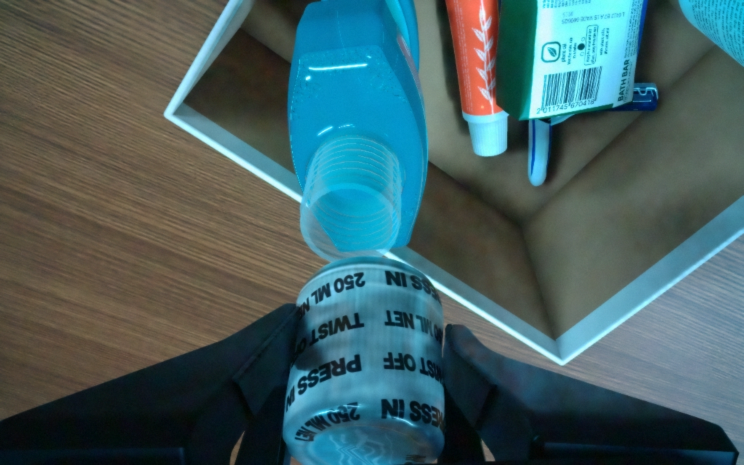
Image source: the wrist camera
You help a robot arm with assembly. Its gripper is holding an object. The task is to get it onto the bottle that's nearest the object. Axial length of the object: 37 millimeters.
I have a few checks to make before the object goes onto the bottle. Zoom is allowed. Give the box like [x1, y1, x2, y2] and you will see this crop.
[130, 55, 540, 465]
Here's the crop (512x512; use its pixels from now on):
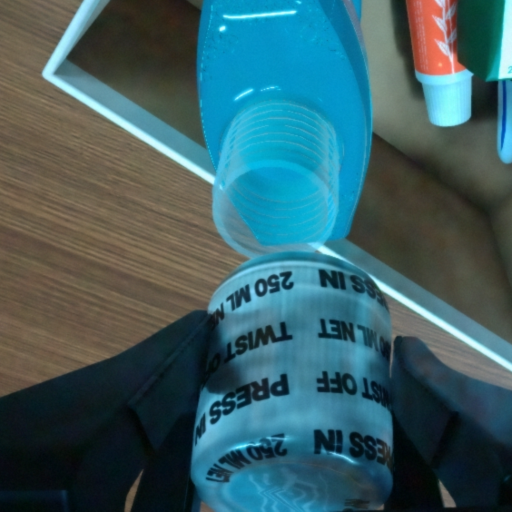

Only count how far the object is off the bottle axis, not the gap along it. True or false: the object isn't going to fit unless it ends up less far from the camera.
True

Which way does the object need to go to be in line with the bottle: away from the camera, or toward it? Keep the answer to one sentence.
It needs to go toward the camera.

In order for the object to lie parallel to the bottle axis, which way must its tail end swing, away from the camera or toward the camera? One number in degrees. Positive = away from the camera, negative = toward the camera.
-13.4

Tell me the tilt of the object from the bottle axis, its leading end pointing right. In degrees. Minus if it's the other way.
-1.1

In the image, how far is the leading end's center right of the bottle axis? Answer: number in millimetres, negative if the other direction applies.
+6.1
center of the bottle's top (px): (274, 213)
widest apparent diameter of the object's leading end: 170 px
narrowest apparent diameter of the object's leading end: 102 px
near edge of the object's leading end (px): (305, 247)
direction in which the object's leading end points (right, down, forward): [0.03, -0.74, 0.67]
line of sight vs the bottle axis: 33.7 degrees
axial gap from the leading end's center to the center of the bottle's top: 13.6 mm
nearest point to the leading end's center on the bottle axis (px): (269, 255)
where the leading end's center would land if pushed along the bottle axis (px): (301, 258)
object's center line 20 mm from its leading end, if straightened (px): (295, 381)
